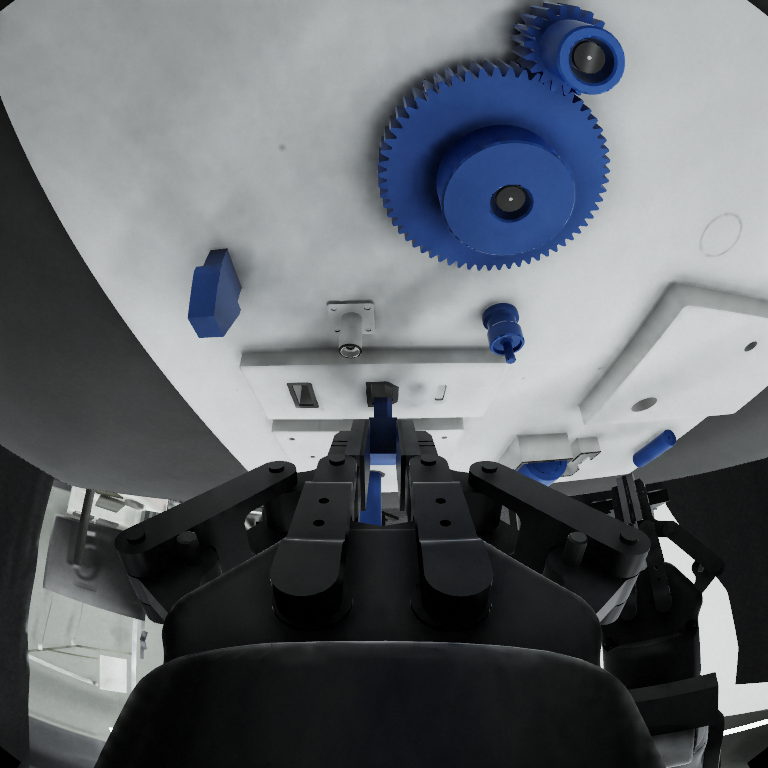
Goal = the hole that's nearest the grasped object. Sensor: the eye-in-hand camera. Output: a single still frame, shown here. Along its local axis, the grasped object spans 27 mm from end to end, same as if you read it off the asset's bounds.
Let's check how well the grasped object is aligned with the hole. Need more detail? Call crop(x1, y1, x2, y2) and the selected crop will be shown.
crop(310, 370, 420, 480)
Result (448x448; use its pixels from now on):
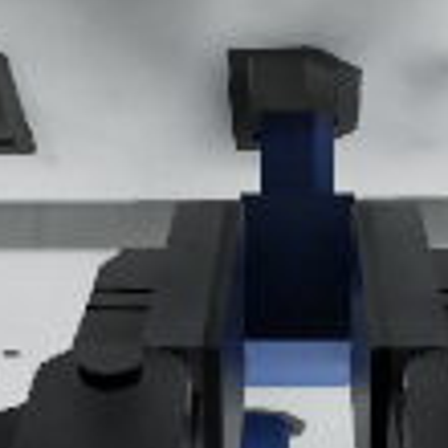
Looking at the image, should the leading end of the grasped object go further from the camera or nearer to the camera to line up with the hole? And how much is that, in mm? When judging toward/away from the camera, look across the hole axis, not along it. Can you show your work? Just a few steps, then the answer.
Leading end at (297, 139), hole at (294, 101)
Gap along the axis ≈ 4.0 mm
Pushed straight in, it lands at (296, 109)
Its miss has a component of 7.2 px further from the camera
Scale that way ≈ 4.35 px/mm
Offset = 7.2 / 4.35 = 1.7 mm
Answer: Nearer, 1.7 mm
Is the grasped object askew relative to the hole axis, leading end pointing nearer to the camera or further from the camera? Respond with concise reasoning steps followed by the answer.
Leading end at (297, 139)
20 mm back along its center line: (297, 308)
If it were straight, that would be at (299, 301)
The difference has a component of 8.1 px further from the camera
At about 3.53 px/mm, that's 8.1 / 3.53 = 2.3 mm
Its rear end leans asin(2.3 / 20) = 7° that way, so its leading end points nearer to the camera
Answer: Nearer
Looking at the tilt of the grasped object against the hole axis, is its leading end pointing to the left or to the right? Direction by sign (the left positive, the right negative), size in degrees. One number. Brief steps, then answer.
Leading end at (297, 139)
20 mm back along its center line: (297, 308)
If it were straight, that would be at (299, 301)
The difference has a component of 2.6 px to the left
At about 9.19 px/mm, that's 2.6 / 9.19 = 0.3 mm
Its rear end leans asin(0.3 / 20) = 1° that way, so its leading end points to the right
Answer: -1
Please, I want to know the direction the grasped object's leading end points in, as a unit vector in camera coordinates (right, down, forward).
[0.00, -0.90, 0.43]
